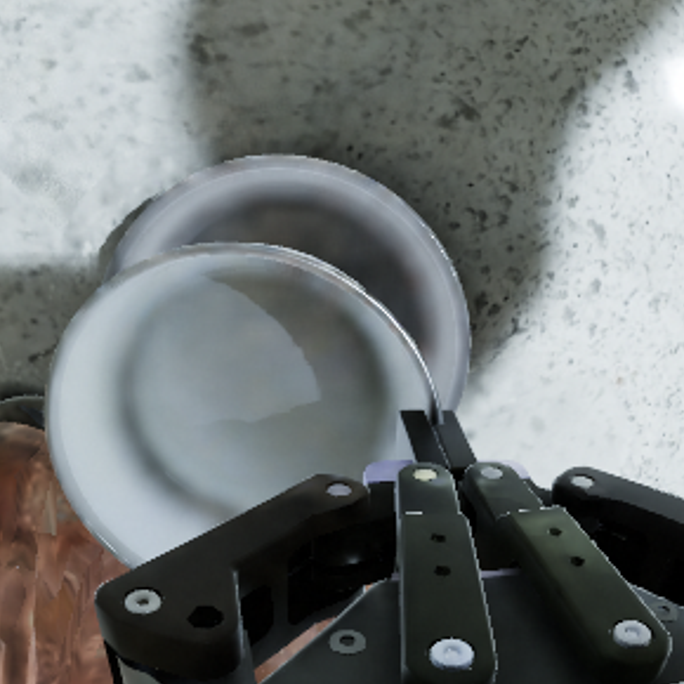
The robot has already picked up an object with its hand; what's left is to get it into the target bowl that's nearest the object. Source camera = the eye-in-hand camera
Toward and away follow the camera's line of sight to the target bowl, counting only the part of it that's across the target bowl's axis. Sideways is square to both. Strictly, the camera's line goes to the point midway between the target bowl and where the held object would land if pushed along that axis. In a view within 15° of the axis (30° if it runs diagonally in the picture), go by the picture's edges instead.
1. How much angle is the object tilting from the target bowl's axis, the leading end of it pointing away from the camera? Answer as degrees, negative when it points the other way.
-1.6
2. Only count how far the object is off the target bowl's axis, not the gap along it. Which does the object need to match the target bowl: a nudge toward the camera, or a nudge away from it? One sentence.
It needs a nudge toward the camera.
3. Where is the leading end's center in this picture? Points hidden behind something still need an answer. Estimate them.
(256,395)
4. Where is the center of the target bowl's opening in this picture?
(276,352)
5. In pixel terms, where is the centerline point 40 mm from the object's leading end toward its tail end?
(235,449)
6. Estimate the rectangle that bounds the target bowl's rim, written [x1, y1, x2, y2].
[102, 165, 459, 512]
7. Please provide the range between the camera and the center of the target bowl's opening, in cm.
21.5 cm
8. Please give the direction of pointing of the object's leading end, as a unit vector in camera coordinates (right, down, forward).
[0.03, -0.20, 0.98]
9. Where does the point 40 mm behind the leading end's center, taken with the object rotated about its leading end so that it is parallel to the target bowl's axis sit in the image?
(236,445)
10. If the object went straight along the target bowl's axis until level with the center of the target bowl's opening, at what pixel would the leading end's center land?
(261,382)
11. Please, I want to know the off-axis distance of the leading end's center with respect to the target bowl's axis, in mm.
12.3 mm
